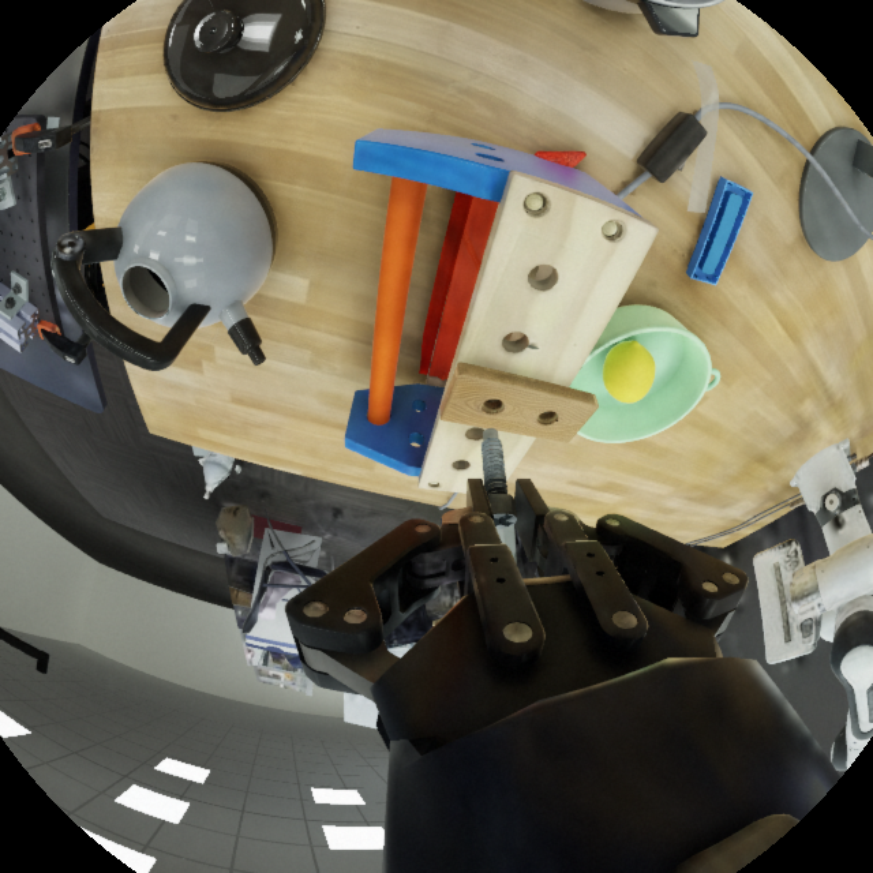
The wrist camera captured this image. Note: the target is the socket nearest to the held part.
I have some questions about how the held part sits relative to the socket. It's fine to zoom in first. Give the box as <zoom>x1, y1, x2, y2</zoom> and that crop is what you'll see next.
<zoom>420, 350, 570, 500</zoom>
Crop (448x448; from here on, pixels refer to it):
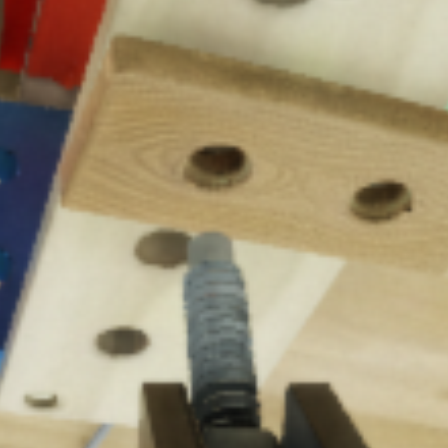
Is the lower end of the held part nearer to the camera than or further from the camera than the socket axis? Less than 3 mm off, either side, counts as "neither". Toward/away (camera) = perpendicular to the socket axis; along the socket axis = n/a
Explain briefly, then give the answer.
Leading end at [209, 244], socket at [217, 169]
Gap along the axis ≈ 19.5 mm
Pushed straight in, it lands at [202, 163]
Its miss has a component of 7.2 px nearer to the camera
Scale that way ≈ 3.43 px/mm
Offset = 7.2 / 3.43 = 2.1 mm
Answer: neither
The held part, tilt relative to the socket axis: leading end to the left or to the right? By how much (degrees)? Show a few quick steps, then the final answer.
Leading end at [209, 244]
30 mm back along its center line: [224, 388]
If it were straight, that would be at [220, 390]
The difference has a component of 3.8 px to the right
At about 6.08 px/mm, that's 3.8 / 6.08 = 0.6 mm
Its tail end leans asin(0.6 / 30) = 1° that way, so its leading end points to the left
Answer: Left, 1 degree
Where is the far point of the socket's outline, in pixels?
[219, 191]
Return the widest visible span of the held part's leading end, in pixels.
47 px
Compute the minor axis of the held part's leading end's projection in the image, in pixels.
29 px
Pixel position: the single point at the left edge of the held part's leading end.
[186, 247]
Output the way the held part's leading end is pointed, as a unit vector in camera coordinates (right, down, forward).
[0.01, -0.79, 0.61]
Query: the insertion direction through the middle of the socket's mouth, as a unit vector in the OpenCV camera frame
[0.03, -0.80, 0.60]
